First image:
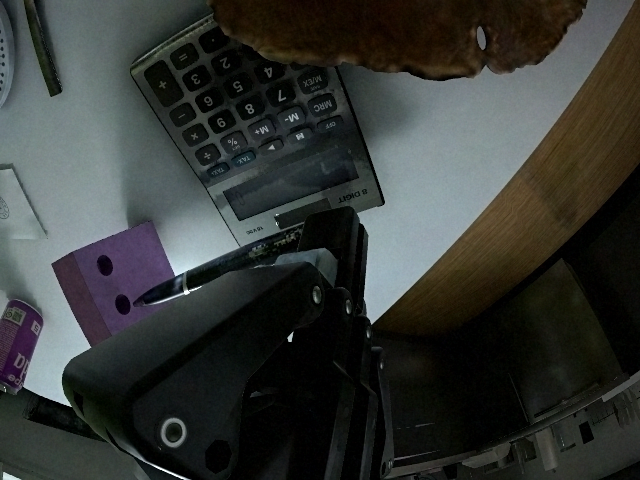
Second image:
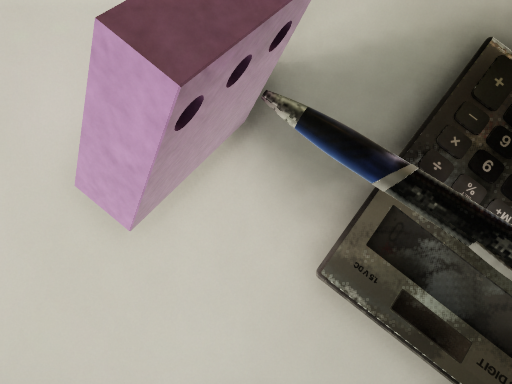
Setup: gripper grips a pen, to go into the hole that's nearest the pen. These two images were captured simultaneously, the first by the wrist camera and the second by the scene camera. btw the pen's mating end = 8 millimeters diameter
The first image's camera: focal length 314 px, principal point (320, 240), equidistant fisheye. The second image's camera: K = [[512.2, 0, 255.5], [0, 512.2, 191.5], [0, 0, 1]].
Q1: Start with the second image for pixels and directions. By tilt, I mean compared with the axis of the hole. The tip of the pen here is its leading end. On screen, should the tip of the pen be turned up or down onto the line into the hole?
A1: up
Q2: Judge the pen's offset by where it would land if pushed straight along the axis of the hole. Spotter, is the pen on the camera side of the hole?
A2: Yes
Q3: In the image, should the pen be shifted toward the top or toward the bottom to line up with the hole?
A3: Toward the top
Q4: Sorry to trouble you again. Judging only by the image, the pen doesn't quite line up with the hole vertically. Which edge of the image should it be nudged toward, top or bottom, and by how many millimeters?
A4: Top, 1 mm
